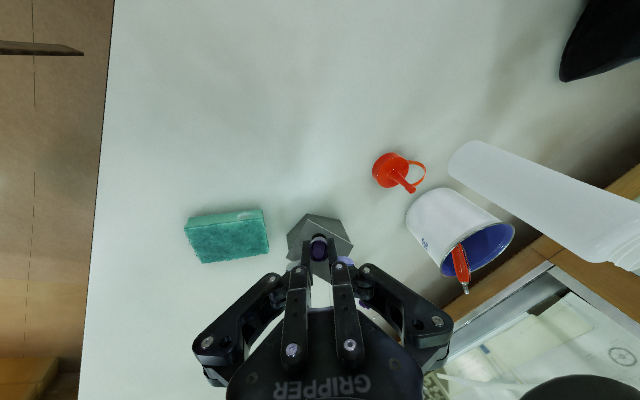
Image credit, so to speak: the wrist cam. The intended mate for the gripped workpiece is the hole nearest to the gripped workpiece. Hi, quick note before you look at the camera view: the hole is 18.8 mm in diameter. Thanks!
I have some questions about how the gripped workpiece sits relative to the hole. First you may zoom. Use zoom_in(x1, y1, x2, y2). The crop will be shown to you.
zoom_in(270, 190, 370, 290)
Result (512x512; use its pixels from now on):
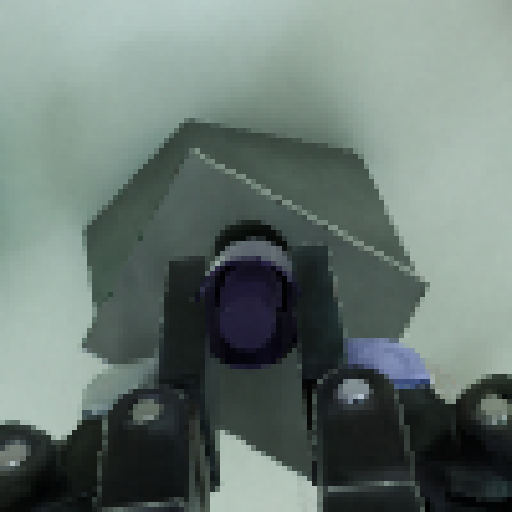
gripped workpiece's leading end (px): (254, 278)
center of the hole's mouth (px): (250, 263)
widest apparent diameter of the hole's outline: 86 px
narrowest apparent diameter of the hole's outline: 84 px
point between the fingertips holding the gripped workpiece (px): (251, 294)
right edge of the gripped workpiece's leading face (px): (295, 279)
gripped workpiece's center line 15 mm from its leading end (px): (250, 300)
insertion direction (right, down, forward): [0.03, 0.10, 0.99]
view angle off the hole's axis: 7 deg

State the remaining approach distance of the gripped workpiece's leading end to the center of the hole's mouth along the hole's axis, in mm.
Can't tell exactly from nearly end-on: about 25 to 49 mm. A side view would help.
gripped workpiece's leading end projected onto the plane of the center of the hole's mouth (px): (259, 259)

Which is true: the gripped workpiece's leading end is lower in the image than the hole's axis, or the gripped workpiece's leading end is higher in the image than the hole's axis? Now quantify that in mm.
1.0 mm higher

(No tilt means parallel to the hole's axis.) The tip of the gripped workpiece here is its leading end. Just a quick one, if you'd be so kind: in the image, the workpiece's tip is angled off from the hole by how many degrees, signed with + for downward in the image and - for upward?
-7°

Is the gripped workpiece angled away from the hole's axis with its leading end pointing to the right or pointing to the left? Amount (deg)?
0 deg
